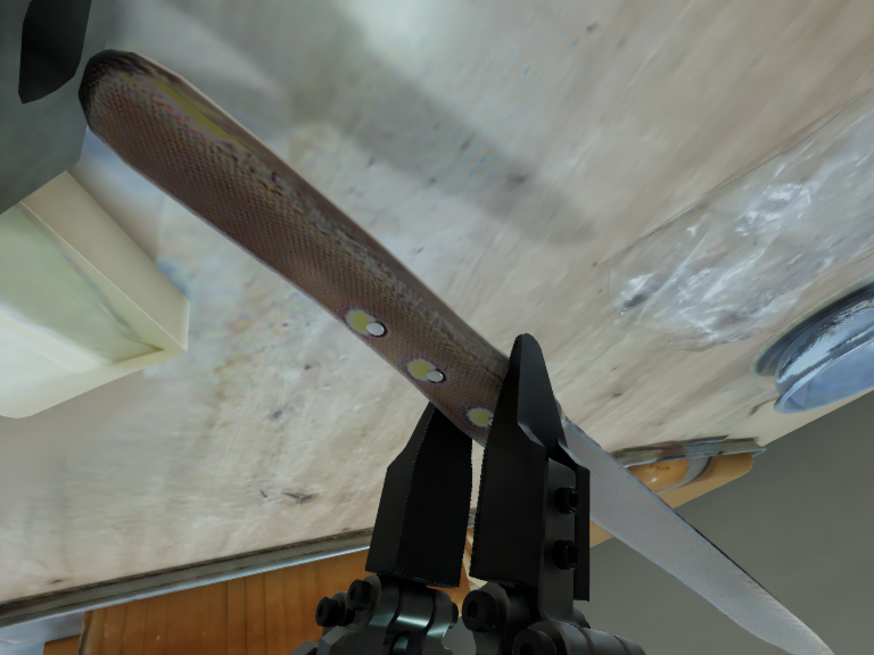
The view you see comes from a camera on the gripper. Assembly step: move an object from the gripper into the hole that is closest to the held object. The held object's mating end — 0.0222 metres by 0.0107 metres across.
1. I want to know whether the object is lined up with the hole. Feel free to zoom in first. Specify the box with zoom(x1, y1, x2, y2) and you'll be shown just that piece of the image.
zoom(0, 0, 490, 490)
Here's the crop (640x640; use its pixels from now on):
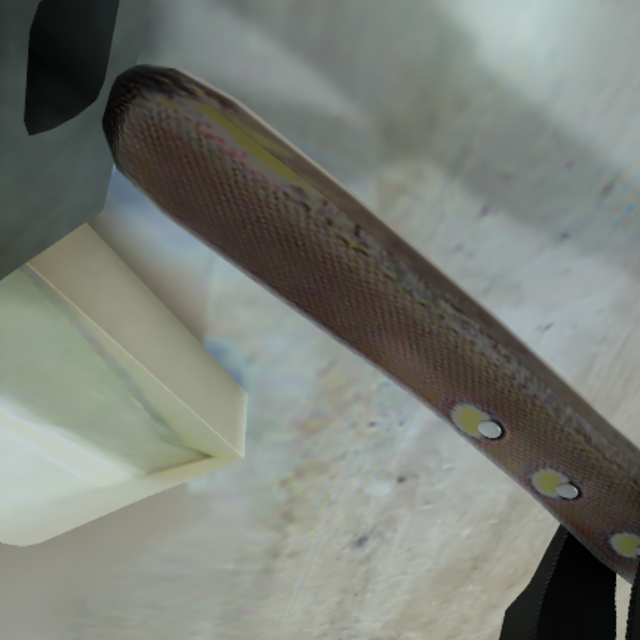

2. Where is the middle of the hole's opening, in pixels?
(71, 58)

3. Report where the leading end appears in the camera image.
(122, 96)

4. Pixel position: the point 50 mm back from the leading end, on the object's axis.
(409, 328)

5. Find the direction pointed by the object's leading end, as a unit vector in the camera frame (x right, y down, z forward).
[-0.71, -0.59, -0.37]

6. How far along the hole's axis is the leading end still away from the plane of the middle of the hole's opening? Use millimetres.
5 mm

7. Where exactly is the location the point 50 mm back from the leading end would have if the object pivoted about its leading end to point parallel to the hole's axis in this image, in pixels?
(406, 331)

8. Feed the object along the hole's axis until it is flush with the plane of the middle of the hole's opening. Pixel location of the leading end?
(84, 65)

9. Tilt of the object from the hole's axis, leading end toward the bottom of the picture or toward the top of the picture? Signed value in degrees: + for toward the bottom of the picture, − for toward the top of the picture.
1

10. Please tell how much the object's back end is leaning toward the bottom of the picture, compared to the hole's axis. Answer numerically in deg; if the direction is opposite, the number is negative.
-1

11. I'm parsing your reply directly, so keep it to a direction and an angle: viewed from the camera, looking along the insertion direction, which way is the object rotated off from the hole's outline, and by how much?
clockwise 6°

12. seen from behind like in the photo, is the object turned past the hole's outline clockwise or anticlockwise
clockwise

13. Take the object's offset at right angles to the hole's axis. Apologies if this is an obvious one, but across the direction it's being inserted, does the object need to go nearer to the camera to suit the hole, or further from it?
nearer

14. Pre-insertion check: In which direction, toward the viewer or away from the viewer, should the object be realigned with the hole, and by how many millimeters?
Toward the viewer, 4 mm
